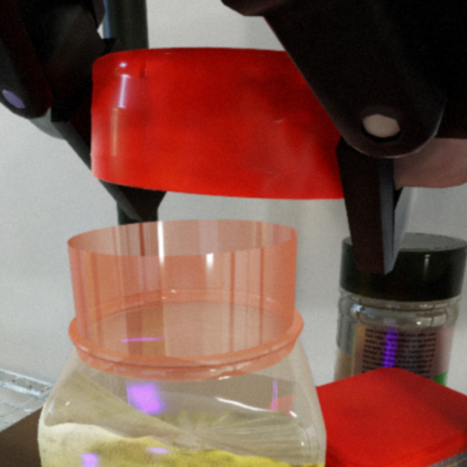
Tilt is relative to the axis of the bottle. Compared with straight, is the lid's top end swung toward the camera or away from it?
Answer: The top end is swung toward the camera.
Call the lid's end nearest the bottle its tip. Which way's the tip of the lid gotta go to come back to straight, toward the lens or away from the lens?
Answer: Toward
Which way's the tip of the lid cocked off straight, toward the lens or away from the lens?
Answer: Away
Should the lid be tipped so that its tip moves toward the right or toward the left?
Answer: Its tip should move toward the right.
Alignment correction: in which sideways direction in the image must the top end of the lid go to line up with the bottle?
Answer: Left
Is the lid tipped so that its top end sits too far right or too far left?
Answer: right
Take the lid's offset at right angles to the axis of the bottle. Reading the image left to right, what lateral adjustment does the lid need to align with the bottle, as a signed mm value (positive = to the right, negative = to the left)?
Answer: -10.1 mm
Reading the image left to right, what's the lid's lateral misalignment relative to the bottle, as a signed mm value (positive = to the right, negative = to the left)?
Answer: +10.1 mm
